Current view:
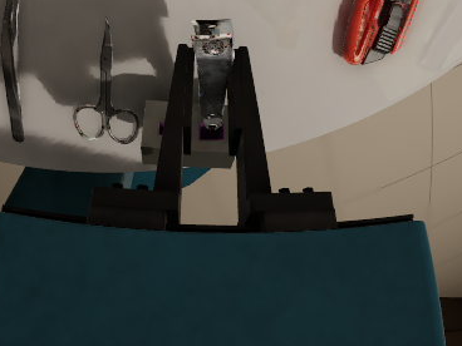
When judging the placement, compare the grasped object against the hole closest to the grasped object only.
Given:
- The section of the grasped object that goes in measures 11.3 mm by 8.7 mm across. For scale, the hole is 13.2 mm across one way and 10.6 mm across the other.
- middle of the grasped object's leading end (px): [212, 124]
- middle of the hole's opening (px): [211, 131]
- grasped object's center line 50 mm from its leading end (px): [214, 66]
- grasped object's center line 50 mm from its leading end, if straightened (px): [225, 68]
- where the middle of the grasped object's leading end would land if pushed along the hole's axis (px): [211, 127]
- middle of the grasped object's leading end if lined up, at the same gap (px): [212, 129]
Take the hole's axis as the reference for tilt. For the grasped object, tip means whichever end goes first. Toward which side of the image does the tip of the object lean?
Right
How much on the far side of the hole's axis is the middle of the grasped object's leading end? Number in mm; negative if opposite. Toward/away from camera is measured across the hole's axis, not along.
3
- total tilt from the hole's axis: 6°
